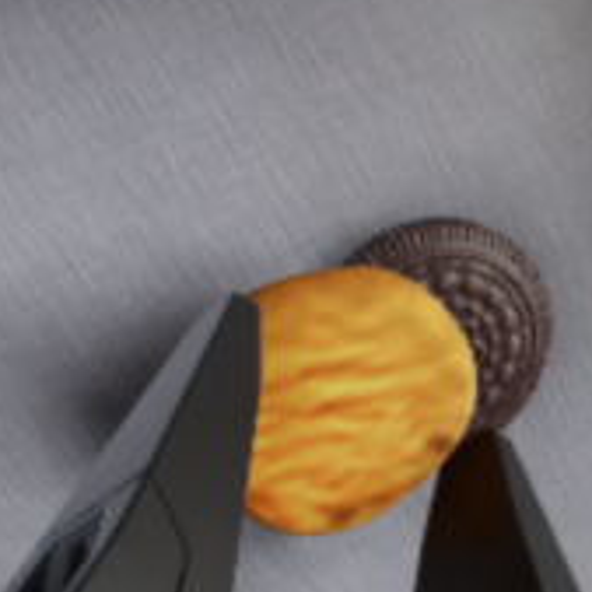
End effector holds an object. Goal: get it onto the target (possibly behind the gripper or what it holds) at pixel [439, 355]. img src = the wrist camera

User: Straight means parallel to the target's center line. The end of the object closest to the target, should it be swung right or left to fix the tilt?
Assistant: It should be swung right.
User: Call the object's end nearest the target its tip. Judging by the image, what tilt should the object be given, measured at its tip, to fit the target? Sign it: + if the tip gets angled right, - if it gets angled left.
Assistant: 3.3°
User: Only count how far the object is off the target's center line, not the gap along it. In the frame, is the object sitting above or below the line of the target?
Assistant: Below
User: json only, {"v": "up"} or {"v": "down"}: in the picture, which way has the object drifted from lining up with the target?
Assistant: {"v": "down"}
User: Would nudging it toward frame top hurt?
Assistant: No
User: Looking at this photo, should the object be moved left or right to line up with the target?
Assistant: It should be moved right.
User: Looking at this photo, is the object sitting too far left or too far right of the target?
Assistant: It's sitting too far left.
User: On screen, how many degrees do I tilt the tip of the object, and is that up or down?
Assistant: 7.1°, down
